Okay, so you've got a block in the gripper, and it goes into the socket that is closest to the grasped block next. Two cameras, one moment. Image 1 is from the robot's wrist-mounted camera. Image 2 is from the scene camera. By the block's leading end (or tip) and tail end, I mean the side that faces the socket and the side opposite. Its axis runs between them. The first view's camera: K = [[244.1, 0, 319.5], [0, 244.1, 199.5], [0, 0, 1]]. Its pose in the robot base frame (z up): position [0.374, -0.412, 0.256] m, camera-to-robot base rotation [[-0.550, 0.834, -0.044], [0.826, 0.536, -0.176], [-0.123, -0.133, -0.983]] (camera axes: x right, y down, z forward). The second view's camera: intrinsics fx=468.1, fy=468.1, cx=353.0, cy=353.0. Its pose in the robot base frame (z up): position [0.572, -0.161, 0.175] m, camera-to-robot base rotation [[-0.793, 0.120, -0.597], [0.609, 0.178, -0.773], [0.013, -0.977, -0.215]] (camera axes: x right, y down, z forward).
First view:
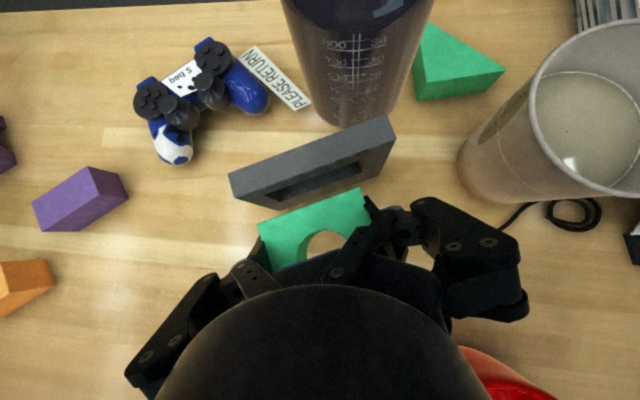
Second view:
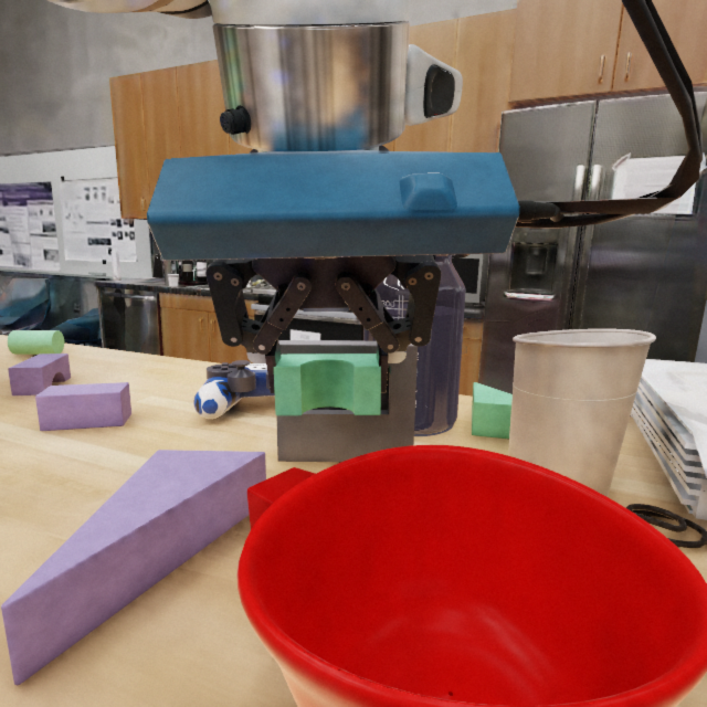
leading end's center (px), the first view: (311, 207)
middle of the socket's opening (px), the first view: (317, 182)
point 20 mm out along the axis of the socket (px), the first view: (325, 205)
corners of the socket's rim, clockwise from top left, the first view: (263, 195), (364, 158), (361, 172), (279, 202)
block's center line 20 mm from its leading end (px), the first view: (320, 233)
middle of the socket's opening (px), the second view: (342, 390)
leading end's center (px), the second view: (330, 376)
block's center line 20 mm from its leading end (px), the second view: (328, 384)
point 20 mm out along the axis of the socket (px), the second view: (341, 397)
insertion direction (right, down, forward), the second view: [0.00, -0.21, 0.98]
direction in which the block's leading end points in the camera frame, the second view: [0.00, -0.23, 0.97]
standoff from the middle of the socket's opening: 20 mm
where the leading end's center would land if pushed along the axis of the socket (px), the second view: (331, 370)
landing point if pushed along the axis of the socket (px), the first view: (302, 182)

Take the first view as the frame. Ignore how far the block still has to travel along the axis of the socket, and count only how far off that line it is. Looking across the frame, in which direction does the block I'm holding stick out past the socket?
To the left.

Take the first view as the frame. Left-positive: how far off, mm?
10 mm

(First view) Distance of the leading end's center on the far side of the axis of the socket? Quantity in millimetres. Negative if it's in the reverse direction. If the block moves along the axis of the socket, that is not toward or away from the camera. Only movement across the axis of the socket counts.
-16

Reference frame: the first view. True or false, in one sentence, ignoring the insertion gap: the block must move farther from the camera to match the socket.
True, it must move farther from the camera.

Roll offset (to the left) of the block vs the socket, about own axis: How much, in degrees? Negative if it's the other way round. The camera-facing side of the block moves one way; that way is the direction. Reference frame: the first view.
0.8

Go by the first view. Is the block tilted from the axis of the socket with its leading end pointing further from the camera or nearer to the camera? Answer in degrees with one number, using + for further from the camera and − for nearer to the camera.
-0.8

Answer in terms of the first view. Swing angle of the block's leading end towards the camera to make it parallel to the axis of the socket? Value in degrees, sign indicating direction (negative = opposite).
-0.8

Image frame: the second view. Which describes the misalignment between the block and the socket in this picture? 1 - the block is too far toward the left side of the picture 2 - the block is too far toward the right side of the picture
1

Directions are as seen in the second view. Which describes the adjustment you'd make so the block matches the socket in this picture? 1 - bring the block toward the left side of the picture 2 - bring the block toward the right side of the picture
2
